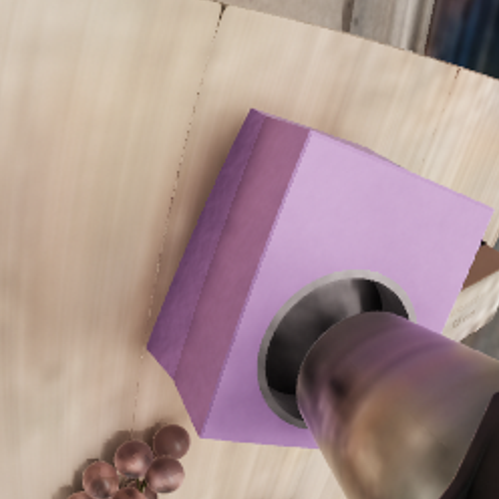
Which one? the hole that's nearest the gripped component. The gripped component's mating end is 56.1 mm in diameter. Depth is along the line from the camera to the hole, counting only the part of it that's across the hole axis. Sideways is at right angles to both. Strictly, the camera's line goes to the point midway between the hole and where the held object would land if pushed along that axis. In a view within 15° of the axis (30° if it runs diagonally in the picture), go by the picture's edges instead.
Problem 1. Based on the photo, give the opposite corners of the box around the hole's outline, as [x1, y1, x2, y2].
[265, 278, 410, 423]

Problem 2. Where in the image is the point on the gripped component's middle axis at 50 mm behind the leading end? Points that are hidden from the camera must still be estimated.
(440, 449)

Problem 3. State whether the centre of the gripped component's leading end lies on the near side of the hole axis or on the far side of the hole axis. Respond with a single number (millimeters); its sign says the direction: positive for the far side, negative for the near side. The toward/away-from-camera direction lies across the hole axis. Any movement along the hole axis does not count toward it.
9

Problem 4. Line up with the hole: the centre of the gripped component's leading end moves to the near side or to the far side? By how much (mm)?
Near side, 9 mm

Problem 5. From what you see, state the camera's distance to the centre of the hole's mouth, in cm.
21.2 cm

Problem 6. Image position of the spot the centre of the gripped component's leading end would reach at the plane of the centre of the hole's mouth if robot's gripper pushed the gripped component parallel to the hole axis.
(354, 370)

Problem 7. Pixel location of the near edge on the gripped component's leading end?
(318, 334)

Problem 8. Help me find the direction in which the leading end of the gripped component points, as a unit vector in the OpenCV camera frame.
[-0.53, -0.34, 0.78]

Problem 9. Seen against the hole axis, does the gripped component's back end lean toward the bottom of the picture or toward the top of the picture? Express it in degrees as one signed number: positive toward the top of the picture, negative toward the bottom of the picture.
1.0

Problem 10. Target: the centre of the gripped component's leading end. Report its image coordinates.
(358, 373)

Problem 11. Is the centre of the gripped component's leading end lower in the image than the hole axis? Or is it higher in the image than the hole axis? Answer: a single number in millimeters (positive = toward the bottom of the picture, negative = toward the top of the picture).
1

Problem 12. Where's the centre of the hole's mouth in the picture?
(341, 354)
